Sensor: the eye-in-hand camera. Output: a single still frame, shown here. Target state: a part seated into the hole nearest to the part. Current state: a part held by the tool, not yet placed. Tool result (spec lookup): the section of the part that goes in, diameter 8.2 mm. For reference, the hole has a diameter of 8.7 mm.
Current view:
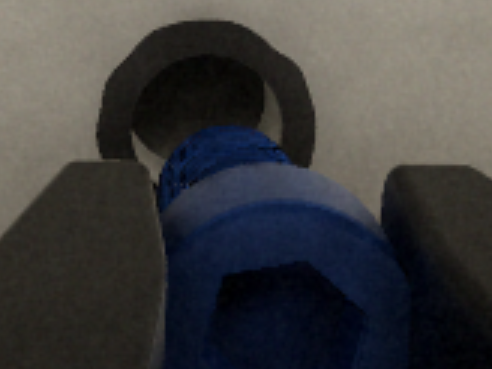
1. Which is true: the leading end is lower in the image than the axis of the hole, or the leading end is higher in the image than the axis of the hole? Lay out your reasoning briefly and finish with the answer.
Leading end at x=226, y=190, hole at x=206, y=129
Gap along the axis ≈ 1.0 mm
Pushed straight in, it lands at x=225, y=187
Its miss has a component of 57.9 px toward the bottom of the picture
Scale that way ≈ 16.78 px/mm
Offset = 57.9 / 16.78 = 3.5 mm
Final answer: Lower
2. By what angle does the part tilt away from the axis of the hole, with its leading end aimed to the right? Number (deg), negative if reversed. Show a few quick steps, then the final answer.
Leading end at x=226, y=190
20 mm back along its center line: x=262, y=285
If it were straight, that would be at x=261, y=284
The difference has a component of 0.8 px to the right
At about 20.37 px/mm, that's 0.8 / 20.37 = 0.0 mm
Its tail end leans asin(0.0 / 20) = 0° that way
Final answer: 0
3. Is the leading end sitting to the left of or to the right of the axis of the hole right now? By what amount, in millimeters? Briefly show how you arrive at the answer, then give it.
Leading end at x=226, y=190, hole at x=206, y=129
Gap along the axis ≈ 1.0 mm
Pushed straight in, it lands at x=225, y=187
Its miss has a component of 19.3 px to the right
Scale that way ≈ 17.15 px/mm
Offset = 19.3 / 17.15 = 1.1 mm
Final answer: Right, 1.1 mm
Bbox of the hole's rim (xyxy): [130, 54, 281, 202]
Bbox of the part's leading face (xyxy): [156, 122, 296, 259]
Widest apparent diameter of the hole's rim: 151 px
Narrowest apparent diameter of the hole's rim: 147 px
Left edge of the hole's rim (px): x=130, y=128
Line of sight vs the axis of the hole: 12 degrees
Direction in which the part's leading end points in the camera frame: [0.03, -0.12, 0.99]
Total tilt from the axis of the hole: 0 degrees
